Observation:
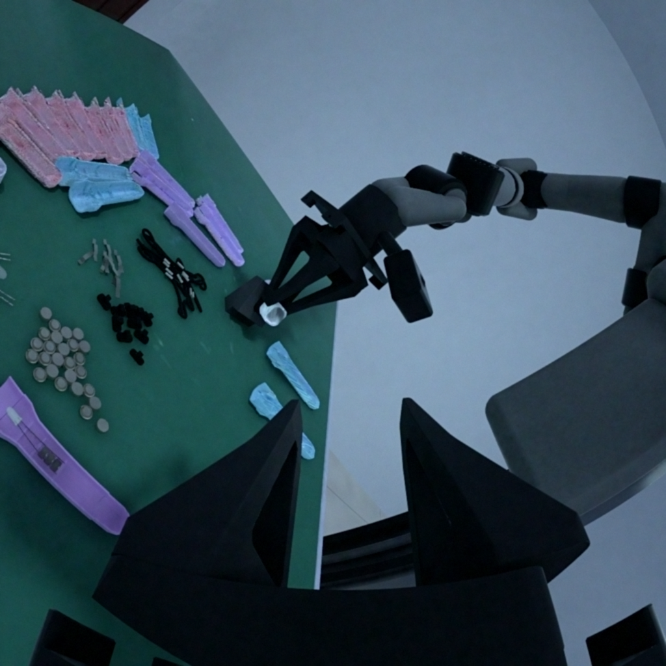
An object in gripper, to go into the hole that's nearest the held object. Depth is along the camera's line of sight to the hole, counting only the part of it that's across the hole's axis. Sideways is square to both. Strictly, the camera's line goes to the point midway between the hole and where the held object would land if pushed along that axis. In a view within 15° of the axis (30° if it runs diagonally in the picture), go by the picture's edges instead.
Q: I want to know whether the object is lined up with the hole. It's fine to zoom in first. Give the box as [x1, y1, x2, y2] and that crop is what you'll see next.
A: [210, 250, 310, 350]
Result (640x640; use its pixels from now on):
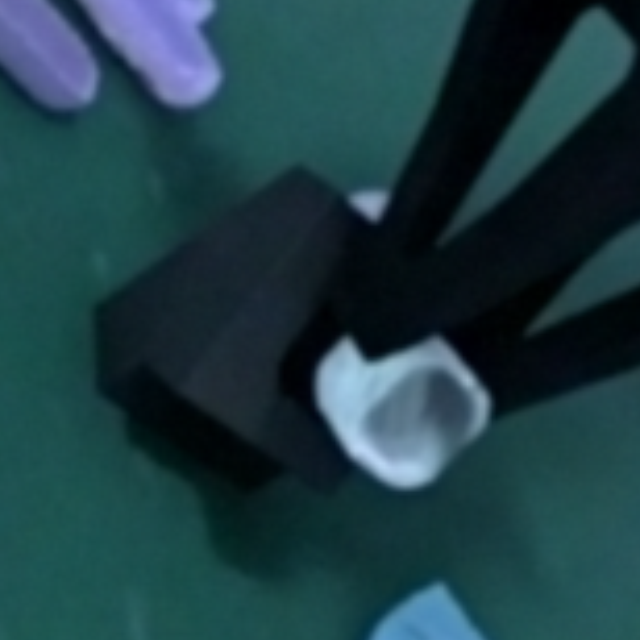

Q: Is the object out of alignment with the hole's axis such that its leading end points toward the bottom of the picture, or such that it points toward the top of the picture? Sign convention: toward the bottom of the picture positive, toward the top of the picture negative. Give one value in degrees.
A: -10

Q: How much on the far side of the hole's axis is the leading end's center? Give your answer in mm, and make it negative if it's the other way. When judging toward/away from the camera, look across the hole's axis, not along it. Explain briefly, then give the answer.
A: Leading end at (375, 364), hole at (342, 360)
Gap along the axis ≈ 10.9 mm
Pushed straight in, it lands at (340, 336)
Its miss has a component of 17.1 px to the near side
Scale that way ≈ 5.01 px/mm
Offset = 17.1 / 5.01 = 3.4 mm
Final answer: -3.4

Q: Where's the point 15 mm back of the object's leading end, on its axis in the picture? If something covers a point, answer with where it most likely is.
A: (414, 417)

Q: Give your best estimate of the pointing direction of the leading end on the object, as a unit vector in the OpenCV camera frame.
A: [-0.52, -0.58, 0.63]

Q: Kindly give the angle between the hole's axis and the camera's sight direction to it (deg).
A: 39°
